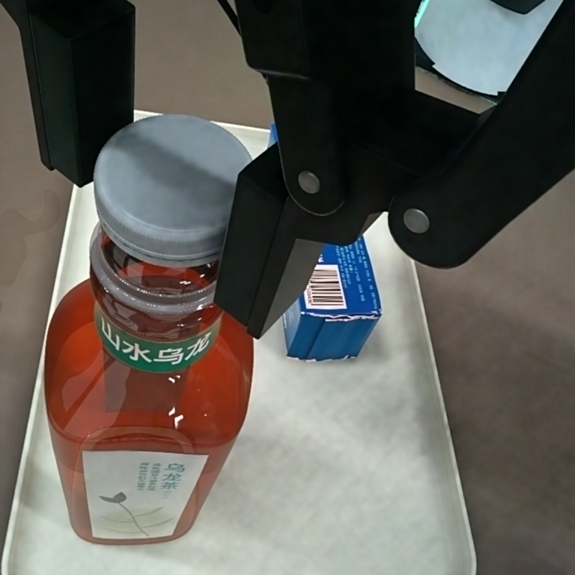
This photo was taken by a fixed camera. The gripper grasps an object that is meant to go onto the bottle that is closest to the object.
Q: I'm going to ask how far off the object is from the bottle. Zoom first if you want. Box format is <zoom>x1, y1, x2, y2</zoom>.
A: <zoom>40, 80, 290, 330</zoom>
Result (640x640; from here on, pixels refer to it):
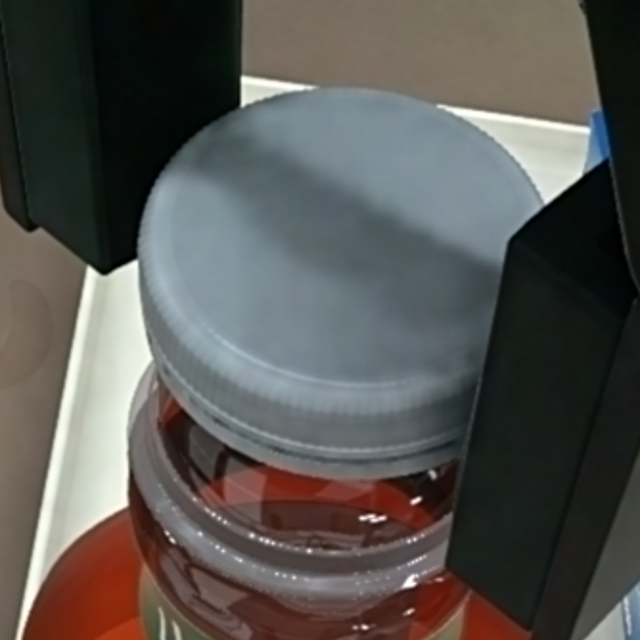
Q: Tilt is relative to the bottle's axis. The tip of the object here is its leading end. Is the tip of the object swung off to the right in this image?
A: Yes.
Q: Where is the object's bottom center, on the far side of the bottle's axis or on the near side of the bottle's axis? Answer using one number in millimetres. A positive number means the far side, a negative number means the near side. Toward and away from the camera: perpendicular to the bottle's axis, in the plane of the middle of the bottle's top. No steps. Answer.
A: 1.7
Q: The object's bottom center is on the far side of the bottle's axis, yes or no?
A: Yes
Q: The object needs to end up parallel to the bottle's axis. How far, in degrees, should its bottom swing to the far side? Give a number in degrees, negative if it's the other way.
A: -5
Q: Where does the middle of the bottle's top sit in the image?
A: (333, 350)
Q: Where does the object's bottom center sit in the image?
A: (352, 307)
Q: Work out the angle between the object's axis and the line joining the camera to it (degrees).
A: 36°
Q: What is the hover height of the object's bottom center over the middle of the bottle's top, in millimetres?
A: 5.0 mm
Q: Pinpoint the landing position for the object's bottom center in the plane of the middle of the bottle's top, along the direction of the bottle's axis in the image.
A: (348, 340)
